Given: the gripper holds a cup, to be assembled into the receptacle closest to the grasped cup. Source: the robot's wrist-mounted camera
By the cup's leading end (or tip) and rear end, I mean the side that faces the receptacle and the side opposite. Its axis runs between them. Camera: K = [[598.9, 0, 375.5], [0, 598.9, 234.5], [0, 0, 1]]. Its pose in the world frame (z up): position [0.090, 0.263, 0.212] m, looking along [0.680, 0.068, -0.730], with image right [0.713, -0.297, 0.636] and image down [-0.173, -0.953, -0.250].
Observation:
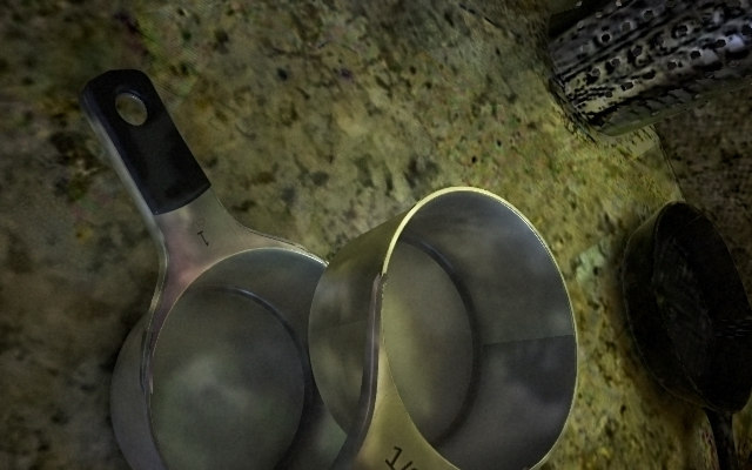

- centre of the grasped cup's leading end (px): (400, 340)
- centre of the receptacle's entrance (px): (286, 380)
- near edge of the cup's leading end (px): (306, 354)
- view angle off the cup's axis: 41.2 degrees
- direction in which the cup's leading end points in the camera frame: [-0.62, 0.23, 0.75]
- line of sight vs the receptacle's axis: 31.5 degrees
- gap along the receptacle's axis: 35.8 mm
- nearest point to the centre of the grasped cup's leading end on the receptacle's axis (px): (357, 370)
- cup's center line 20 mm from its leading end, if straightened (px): (450, 331)
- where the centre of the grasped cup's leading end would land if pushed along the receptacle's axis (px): (328, 353)
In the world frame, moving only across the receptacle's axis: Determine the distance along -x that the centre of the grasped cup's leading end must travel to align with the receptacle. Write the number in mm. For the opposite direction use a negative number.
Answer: +18.0
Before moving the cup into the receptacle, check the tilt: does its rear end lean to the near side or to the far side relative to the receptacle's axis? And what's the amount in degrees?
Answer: 1.3 degrees to the near side
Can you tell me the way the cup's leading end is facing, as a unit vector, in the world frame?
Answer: [0.03, 0.01, -1.00]
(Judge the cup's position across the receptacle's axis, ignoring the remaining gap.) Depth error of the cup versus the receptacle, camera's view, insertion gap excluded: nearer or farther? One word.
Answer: farther
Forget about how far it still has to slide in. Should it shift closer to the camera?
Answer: Yes
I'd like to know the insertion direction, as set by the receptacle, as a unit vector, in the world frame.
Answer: [0.00, 0.00, -1.00]
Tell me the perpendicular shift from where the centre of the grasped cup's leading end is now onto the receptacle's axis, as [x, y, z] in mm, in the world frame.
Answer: [-18.0, -2.7, 0.0]
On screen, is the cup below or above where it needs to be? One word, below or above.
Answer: above
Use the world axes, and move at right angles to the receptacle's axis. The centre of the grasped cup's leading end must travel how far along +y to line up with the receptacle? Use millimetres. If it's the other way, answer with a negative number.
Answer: -2.7
